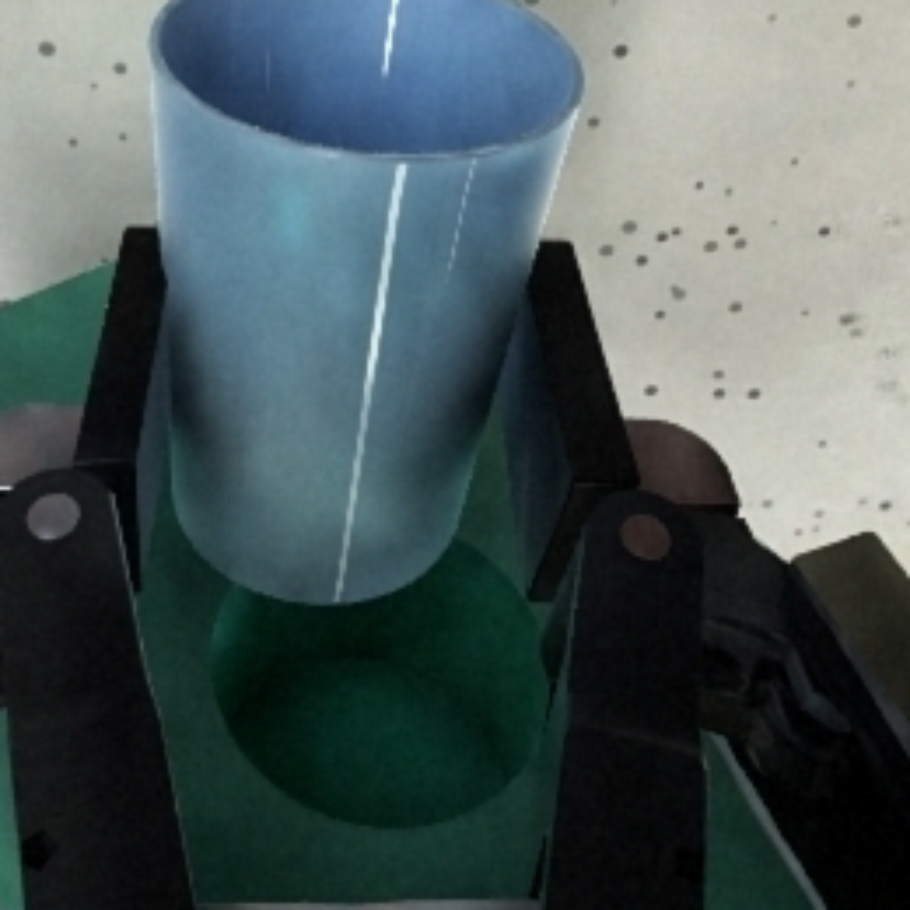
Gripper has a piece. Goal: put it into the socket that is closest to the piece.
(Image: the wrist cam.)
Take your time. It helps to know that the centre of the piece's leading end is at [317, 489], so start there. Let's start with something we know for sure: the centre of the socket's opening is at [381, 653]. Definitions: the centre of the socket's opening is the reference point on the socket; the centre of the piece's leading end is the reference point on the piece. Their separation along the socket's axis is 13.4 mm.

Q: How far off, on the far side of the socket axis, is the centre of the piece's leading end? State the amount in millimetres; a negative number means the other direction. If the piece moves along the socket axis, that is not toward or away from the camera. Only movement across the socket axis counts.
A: 12.5

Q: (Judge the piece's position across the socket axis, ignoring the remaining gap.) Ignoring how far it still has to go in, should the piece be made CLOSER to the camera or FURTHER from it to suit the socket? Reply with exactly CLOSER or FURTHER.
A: CLOSER

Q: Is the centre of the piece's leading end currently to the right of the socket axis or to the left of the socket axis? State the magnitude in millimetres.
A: Left, 11.5 mm

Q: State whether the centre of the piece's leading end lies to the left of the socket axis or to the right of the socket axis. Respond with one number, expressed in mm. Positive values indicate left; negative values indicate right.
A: 11.5

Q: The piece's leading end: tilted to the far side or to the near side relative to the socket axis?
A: Near side

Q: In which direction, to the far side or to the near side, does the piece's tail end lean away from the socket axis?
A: Far side

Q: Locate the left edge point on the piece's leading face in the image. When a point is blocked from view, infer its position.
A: [175, 467]

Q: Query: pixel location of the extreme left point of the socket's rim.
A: [214, 625]

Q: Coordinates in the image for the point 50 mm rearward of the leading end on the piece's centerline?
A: [354, 167]

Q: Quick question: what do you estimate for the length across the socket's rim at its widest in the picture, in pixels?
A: 345 px

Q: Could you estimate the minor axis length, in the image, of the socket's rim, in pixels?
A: 307 px

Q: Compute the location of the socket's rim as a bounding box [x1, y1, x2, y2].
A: [211, 515, 550, 827]
